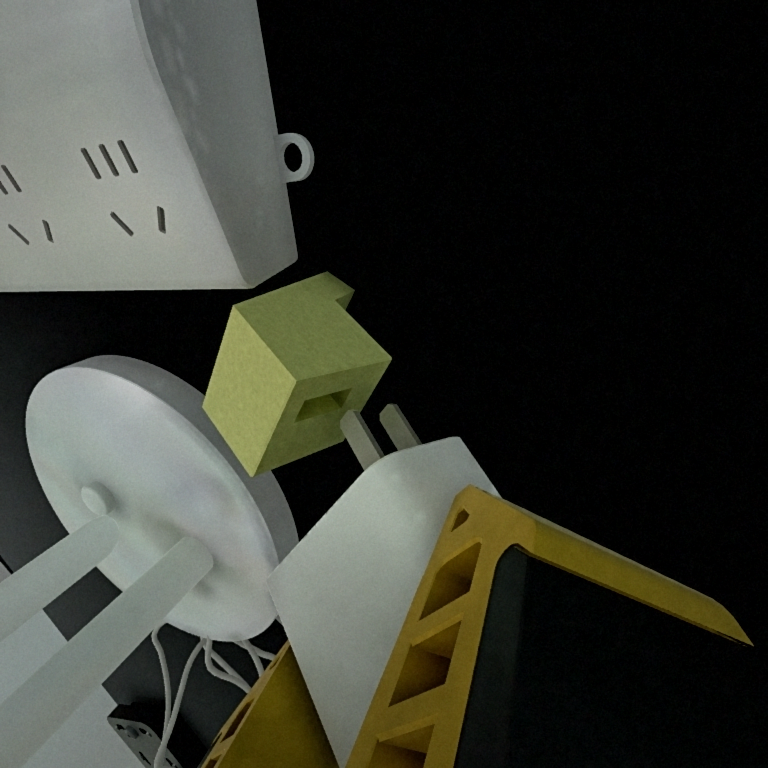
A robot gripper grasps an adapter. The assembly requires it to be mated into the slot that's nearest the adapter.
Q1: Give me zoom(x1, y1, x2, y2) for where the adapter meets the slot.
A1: zoom(240, 340, 520, 620)
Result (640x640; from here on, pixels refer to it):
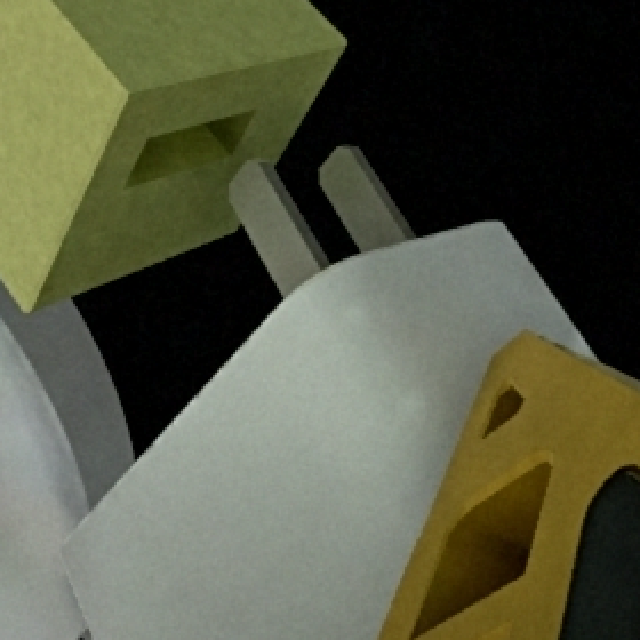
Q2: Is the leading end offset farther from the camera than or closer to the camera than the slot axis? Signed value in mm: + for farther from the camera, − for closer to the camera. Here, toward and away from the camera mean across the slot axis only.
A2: +3.9
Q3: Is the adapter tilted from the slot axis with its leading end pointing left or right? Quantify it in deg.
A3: 10° right
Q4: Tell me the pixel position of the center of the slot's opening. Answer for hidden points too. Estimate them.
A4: (192, 147)
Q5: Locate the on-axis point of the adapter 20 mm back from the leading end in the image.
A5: (389, 328)
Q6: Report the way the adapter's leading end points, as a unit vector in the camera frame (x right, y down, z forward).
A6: [-0.49, -0.76, 0.42]
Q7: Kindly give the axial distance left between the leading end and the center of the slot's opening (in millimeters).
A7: 6.9
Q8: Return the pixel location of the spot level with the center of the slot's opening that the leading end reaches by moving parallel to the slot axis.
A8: (250, 118)
